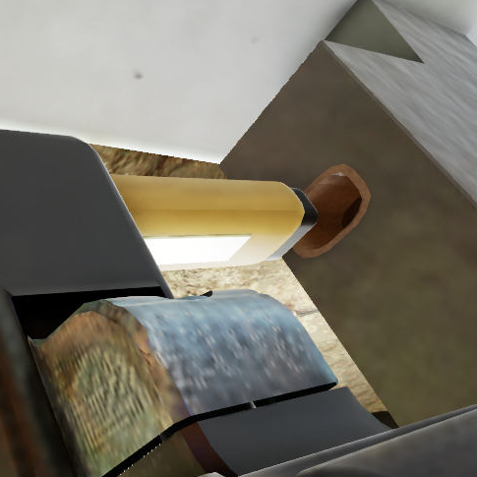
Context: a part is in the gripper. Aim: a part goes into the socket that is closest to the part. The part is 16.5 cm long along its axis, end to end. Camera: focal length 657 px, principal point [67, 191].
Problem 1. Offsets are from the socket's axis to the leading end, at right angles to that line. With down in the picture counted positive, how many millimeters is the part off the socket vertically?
2 mm

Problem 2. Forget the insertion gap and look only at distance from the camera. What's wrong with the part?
Too close to the camera.
